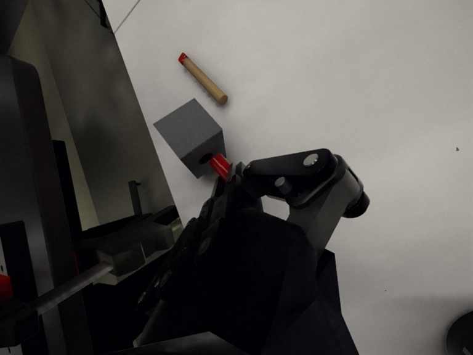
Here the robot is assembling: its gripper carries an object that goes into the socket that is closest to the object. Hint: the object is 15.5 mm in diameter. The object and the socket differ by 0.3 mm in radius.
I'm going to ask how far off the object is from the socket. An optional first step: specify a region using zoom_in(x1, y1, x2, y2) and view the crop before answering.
zoom_in(170, 120, 270, 220)
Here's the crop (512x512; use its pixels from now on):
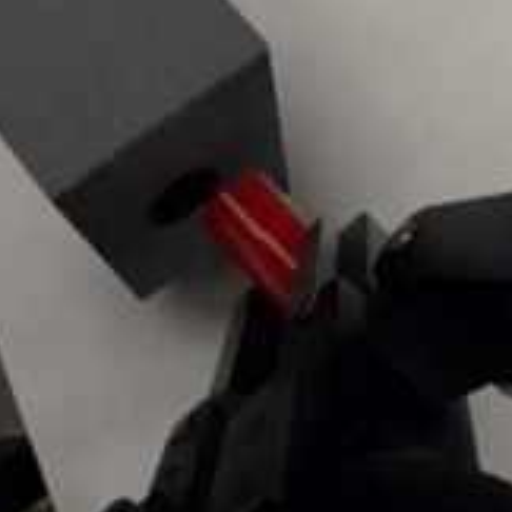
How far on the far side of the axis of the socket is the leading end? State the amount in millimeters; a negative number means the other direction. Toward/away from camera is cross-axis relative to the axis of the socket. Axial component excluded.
2.2
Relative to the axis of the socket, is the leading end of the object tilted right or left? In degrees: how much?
left, 0.5 degrees
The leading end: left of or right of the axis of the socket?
right
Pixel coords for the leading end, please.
(233, 198)
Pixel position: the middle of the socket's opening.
(183, 197)
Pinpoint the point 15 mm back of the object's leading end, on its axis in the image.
(281, 255)
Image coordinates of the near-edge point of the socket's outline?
(171, 183)
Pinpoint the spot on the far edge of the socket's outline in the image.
(195, 209)
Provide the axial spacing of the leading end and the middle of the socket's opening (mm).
5.8 mm
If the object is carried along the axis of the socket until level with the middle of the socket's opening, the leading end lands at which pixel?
(215, 177)
